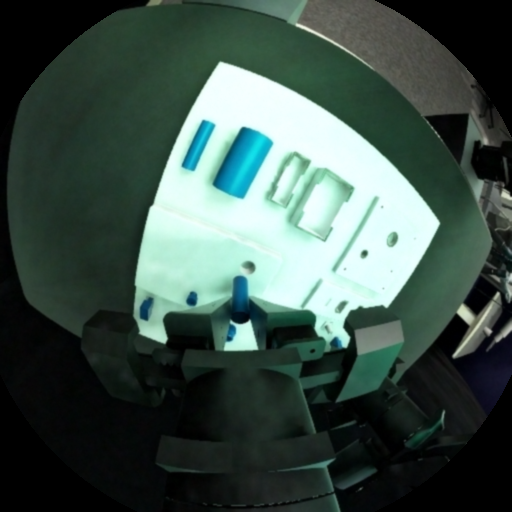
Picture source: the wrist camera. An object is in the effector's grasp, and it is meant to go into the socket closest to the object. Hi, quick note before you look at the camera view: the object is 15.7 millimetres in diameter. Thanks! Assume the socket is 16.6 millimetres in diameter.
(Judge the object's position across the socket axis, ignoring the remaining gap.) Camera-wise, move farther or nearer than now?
Nearer
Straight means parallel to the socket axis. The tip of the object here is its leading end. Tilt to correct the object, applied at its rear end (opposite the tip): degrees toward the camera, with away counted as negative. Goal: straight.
6°
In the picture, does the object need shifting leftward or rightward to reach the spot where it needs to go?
It needs shifting rightward.
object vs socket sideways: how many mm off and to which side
8.5 mm, left
